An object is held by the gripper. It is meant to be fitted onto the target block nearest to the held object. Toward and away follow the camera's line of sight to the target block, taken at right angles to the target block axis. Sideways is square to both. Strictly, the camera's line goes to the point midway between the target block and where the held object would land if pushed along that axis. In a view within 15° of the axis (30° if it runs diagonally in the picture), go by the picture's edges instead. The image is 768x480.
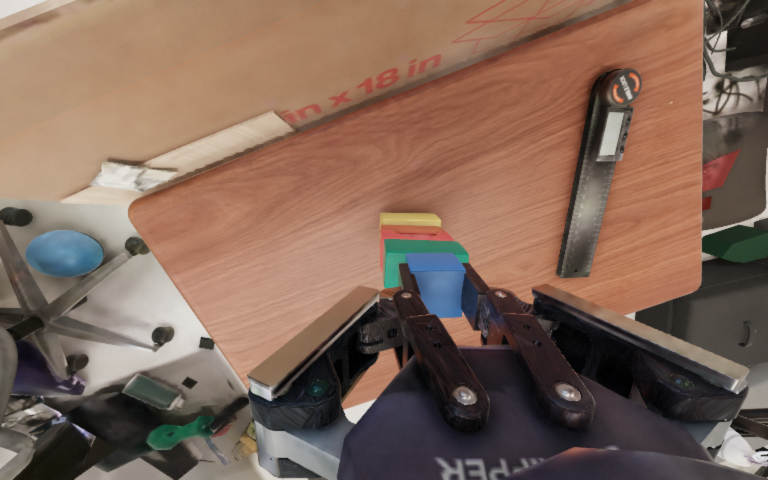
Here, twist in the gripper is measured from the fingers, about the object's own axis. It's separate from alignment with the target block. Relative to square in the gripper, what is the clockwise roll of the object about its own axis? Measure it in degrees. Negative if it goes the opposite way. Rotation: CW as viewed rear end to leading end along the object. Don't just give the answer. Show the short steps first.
Across its leading end, its midline runs from (404, 273) to (451, 273)
Square in the fingers, that would run from (404, 273) to (451, 273)
So it's rolled about 0°
Final answer: 0
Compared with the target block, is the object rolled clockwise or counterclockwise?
Counterclockwise
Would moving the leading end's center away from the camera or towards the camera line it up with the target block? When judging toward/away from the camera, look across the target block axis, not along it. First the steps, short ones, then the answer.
Leading end at (428, 273), target block at (426, 271)
Gap along the axis ≈ 19.0 mm
Pushed straight on, it lands at (422, 262)
Its miss has a component of 10.3 px towards the camera
Scale that way ≈ 1.28 px/mm
Offset = 10.3 / 1.28 = 8.0 mm
Final answer: Away
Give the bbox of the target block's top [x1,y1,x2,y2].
[383, 251, 470, 290]
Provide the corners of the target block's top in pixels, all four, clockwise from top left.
(385, 251), (470, 253), (464, 290), (383, 289)
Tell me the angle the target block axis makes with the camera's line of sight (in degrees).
27°
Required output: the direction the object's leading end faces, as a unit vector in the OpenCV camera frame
[-0.03, -0.29, 0.96]
